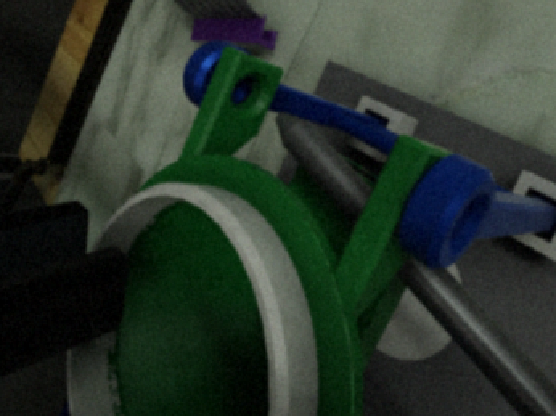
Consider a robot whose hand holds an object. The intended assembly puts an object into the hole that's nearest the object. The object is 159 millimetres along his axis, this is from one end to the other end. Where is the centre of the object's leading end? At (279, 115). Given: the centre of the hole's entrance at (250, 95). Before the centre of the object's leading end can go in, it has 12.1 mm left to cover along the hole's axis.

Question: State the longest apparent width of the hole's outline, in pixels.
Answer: 45 px

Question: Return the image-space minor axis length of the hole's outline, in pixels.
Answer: 34 px

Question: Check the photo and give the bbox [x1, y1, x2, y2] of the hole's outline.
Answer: [231, 73, 268, 116]

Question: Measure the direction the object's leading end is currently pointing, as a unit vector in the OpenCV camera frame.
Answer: [-0.64, -0.68, 0.37]

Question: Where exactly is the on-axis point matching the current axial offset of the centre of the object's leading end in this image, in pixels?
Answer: (271, 107)

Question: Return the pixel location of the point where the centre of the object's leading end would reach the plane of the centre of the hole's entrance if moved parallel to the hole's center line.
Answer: (259, 103)

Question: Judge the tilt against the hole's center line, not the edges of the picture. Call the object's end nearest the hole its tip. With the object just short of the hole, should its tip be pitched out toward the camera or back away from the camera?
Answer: Back away from the camera

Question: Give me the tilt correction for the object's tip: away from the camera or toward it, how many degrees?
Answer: Away from the camera, 13°

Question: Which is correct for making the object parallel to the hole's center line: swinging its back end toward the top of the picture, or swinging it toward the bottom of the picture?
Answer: Up

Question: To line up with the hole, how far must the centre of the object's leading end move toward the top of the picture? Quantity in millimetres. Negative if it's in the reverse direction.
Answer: 1

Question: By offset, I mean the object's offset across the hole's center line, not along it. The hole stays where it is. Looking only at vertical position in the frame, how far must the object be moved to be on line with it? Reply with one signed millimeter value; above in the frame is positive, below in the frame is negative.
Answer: +1 mm

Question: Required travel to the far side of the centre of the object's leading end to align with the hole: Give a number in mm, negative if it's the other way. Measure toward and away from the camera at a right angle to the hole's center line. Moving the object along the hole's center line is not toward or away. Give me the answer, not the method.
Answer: -6

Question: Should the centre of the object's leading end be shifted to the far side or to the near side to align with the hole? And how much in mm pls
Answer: Near side, 6 mm

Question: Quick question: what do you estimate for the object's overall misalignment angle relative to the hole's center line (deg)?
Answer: 20°
